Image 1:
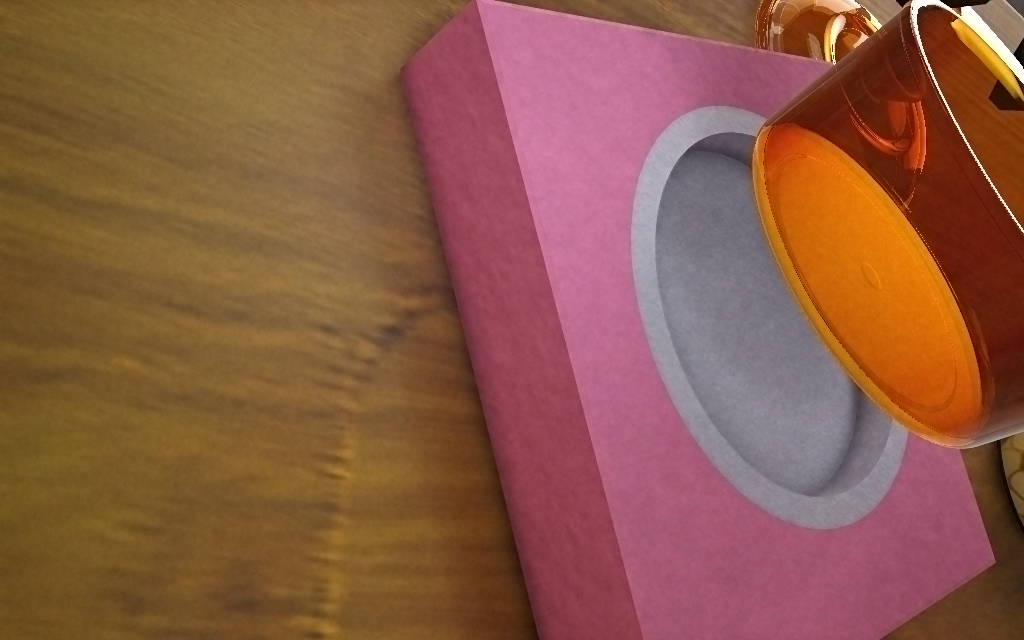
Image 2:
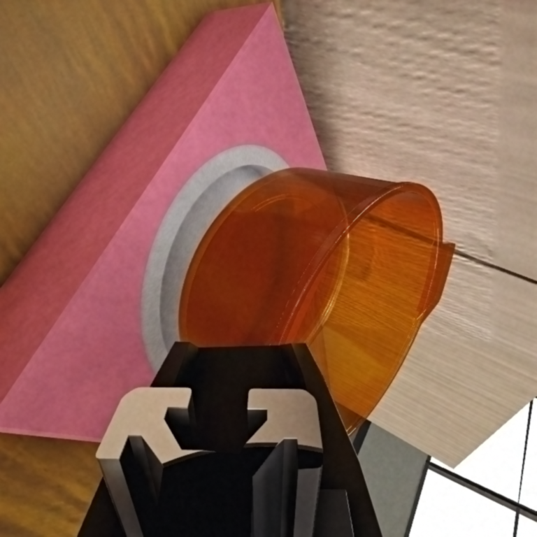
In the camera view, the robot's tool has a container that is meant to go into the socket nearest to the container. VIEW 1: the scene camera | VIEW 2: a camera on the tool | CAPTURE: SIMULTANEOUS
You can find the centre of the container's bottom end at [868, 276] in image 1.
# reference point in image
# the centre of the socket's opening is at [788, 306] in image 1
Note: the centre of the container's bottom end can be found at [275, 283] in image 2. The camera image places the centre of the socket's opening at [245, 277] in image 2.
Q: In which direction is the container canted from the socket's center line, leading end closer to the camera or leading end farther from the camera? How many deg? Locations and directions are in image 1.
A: Closer, 7°
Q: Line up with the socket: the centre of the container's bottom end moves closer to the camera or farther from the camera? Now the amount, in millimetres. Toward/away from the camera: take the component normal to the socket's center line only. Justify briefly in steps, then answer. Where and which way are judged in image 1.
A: Image 1: leading end at [868, 276], socket at [788, 306]
Image 2: leading end at [275, 283], socket at [245, 277]
Let g be the gap along the axis, d the offset away from image 1's camera, and s the offset downward in image 1
s ≈ -0.6 mm
In image 1 it looks 17.8 mm out along the axis: 0.85 g + 0.53 d = 17.8
In image 2 it looks 10.4 mm out along the axis: 0.84 g - 0.54 d + 0.11 s = 10.4
Solving: g = 16.8 mm, d = 6.7 mm
So: Closer, 6.7 mm
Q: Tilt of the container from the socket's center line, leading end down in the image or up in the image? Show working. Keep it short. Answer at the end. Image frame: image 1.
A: Leading end at [868, 276]
30 mm back along its center line: [1004, 202]
If it were straight, that would be at [1011, 228]
The difference has a component of 27.1 px up in the image
At about 5.21 px/mm, that's 27.1 / 5.21 = 5.2 mm
Its tail end leans asin(5.2 / 30) = 10° that way, so its leading end points down in the image
So: Down
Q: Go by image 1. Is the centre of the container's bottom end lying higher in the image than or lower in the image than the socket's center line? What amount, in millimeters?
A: Higher, 0.6 mm
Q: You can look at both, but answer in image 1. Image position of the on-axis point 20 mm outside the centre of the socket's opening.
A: [868, 279]
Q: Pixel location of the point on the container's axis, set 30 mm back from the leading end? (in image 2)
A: [346, 321]
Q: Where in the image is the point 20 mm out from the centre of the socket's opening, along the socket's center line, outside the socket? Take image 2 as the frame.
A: [290, 291]
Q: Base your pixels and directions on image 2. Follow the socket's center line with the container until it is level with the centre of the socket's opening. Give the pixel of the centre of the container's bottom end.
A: [237, 272]
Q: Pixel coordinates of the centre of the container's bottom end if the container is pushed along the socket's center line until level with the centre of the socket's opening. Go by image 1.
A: [802, 299]
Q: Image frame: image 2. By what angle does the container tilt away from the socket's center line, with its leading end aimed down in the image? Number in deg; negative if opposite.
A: -8
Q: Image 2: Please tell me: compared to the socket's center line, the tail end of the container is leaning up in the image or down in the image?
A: Down
